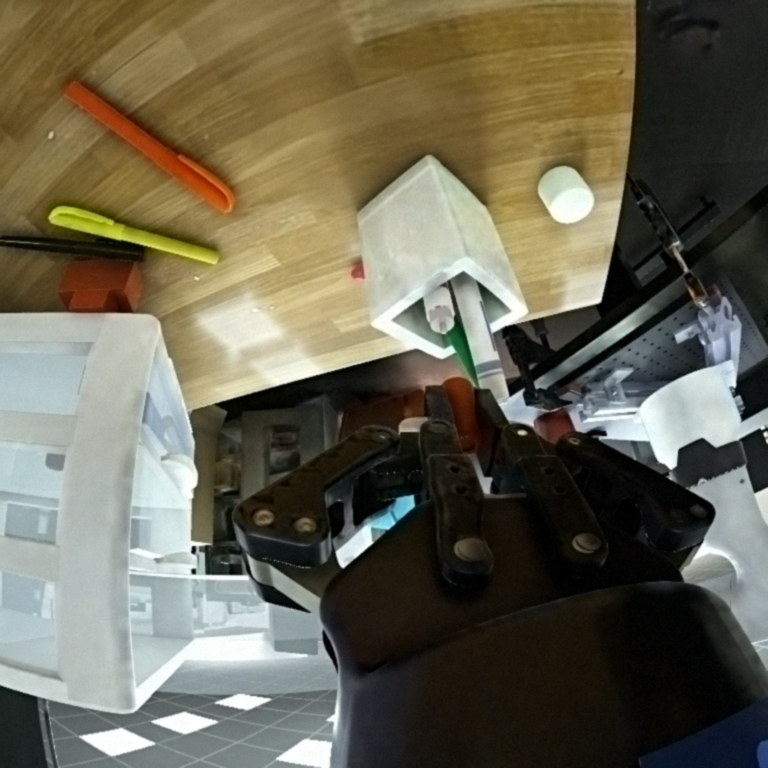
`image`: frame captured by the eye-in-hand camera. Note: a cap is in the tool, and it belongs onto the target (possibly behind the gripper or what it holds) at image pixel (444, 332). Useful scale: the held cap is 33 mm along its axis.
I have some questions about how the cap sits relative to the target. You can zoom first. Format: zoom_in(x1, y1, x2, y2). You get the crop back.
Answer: zoom_in(390, 290, 560, 460)
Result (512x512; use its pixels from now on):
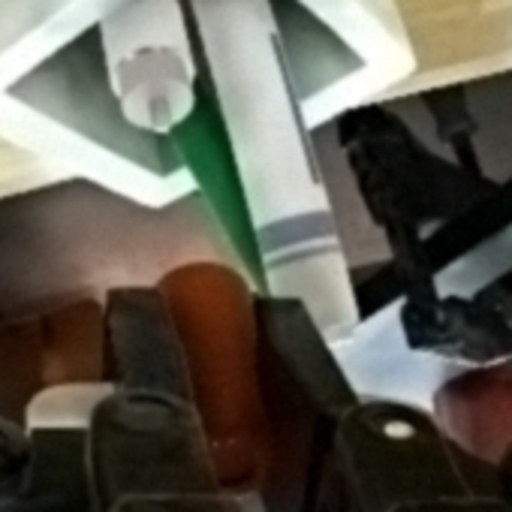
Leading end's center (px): [199, 303]
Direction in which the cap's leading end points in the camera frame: [0.03, -0.62, 0.78]
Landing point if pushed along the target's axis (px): [160, 128]
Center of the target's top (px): [163, 128]
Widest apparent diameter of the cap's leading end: 106 px
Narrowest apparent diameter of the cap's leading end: 81 px

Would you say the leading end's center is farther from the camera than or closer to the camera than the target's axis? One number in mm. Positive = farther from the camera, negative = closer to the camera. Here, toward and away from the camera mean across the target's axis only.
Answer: -0.3

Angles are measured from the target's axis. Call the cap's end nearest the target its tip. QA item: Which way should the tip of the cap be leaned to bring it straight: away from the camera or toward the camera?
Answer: The tip should be leaned 26° toward the camera.

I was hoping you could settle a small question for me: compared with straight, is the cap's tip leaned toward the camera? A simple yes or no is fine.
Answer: No
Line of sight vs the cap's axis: 40 deg
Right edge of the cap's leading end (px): [251, 292]
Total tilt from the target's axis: 26 deg
